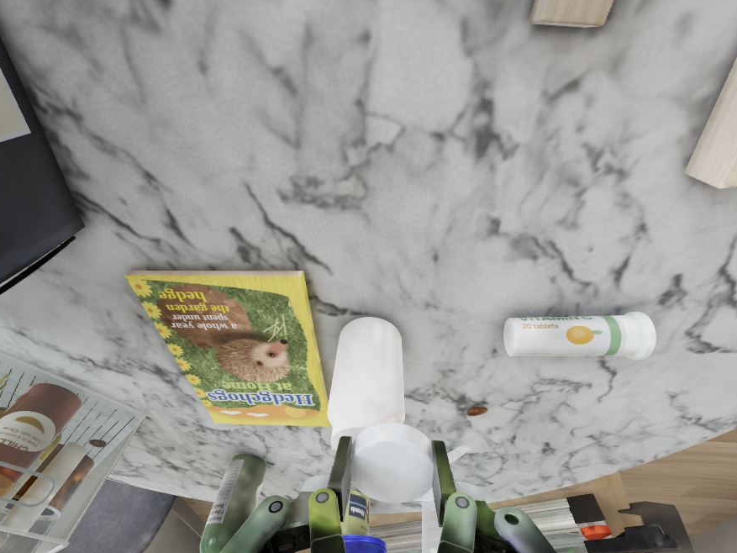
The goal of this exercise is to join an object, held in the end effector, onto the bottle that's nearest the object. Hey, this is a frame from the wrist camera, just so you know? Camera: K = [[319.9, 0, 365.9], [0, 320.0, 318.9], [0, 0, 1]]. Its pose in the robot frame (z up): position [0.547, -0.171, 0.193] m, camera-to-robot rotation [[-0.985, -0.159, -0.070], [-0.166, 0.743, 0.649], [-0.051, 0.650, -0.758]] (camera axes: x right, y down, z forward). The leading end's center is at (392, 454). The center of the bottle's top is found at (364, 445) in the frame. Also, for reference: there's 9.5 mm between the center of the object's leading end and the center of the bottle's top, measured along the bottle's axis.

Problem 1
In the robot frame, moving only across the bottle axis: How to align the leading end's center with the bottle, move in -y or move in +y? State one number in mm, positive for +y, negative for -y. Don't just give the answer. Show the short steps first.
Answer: Move right ≈ -16.6 mm, along [-0.98, -0.18, 0.00]
Move away from the camera ≈ 8.6 mm, along [-0.18, 0.98, 0.00]
y: -16.6 × -0.18 + 8.6 × 0.98 = 11.4 mm
Answer: 11.4
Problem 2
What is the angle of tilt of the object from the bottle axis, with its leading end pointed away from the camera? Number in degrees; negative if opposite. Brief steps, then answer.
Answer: If it were straight, the object would be seen about 63° from end-on
It's seen about 47° from end-on
Its back end leans 63 - 47 = 16° towards the camera, so its leading end points away from the camera
Answer: 16
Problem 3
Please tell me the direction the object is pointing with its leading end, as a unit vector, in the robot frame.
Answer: [-0.08, 0.28, -0.96]
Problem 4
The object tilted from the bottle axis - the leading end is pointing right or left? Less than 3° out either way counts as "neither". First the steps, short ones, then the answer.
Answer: Leading end at (392, 454)
10 mm back along its center line: (392, 469)
If it were straight, that would be at (392, 472)
The difference has a component of 0.5 px left
At about 1.84 px/mm, that's 0.5 / 1.84 = 0.3 mm
Its back end leans asin(0.3 / 10) = 2° that way, so its leading end points right
Answer: neither
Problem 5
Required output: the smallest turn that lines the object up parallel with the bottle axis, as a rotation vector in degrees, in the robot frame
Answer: [-16, -4, 0]
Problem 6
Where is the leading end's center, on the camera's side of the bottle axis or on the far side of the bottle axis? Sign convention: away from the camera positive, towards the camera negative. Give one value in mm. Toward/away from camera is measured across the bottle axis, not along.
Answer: -8.6
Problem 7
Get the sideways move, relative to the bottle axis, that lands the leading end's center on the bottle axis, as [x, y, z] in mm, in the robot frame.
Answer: [14.9, 11.4, 0.0]
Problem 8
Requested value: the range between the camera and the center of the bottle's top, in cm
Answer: 21.1 cm
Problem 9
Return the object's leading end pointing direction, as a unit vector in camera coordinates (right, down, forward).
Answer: [0.08, -0.41, 0.91]
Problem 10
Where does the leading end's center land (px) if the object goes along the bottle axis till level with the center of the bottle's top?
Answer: (391, 439)
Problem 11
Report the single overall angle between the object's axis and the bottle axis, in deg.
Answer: 17
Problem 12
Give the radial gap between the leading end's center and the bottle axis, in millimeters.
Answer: 18.7
